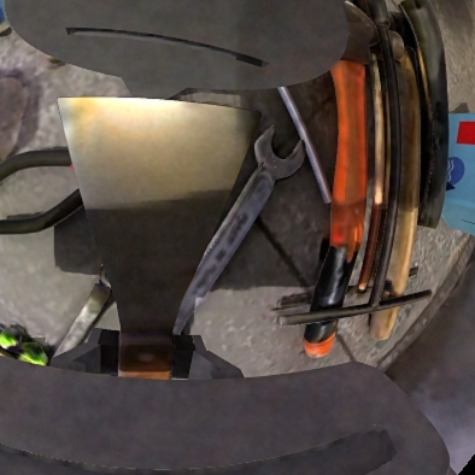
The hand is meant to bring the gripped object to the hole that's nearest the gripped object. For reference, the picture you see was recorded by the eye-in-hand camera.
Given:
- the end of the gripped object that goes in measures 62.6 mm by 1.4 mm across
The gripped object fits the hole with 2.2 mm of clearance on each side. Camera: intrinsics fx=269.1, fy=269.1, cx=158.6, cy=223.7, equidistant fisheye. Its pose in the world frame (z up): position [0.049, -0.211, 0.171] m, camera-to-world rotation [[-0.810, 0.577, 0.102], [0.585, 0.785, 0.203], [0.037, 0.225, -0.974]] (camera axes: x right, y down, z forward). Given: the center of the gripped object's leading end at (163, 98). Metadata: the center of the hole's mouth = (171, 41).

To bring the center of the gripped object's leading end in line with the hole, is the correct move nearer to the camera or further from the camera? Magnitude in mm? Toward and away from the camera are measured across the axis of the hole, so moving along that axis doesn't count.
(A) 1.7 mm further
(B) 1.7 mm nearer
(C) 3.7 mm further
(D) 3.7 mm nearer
C

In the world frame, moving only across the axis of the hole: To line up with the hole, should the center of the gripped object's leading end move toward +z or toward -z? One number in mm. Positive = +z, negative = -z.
-3.7

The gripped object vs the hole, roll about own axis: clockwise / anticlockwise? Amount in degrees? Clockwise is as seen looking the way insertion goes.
0°

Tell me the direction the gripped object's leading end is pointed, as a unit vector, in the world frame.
[-0.62, -0.76, 0.22]

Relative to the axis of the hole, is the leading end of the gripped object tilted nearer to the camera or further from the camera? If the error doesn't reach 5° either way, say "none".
Nearer

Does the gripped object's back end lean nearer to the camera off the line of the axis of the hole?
No

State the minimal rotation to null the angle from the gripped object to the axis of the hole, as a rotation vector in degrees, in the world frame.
[9, -9, -4]

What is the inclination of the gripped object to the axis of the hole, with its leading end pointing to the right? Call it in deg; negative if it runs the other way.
-3

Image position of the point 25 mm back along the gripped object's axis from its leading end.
(158, 179)

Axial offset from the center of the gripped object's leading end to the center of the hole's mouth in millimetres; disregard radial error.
21.1 mm

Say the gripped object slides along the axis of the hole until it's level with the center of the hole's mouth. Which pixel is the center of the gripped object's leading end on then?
(172, 36)

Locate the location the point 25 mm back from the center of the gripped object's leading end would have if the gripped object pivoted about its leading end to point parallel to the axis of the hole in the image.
(152, 182)
